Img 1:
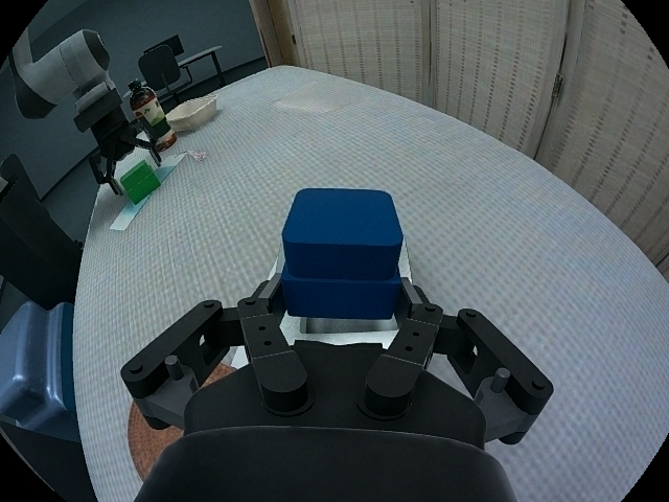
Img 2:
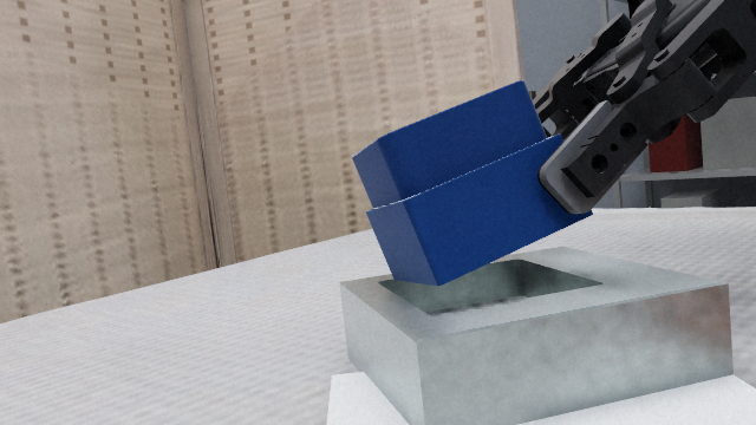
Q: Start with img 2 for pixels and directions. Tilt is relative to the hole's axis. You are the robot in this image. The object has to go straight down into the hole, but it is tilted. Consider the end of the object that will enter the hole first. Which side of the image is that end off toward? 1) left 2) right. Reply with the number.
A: 2

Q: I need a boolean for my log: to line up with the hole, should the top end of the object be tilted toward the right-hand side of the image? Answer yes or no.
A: yes

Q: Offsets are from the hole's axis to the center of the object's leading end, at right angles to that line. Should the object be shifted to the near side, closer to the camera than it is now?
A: No

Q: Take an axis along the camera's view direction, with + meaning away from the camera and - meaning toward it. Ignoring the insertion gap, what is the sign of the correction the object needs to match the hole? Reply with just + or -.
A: +

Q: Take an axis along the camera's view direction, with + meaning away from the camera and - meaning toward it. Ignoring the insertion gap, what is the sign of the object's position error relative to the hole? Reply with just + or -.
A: -

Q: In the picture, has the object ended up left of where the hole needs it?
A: No

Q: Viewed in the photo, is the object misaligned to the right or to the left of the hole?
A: Right

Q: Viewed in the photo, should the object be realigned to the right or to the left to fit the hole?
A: Left
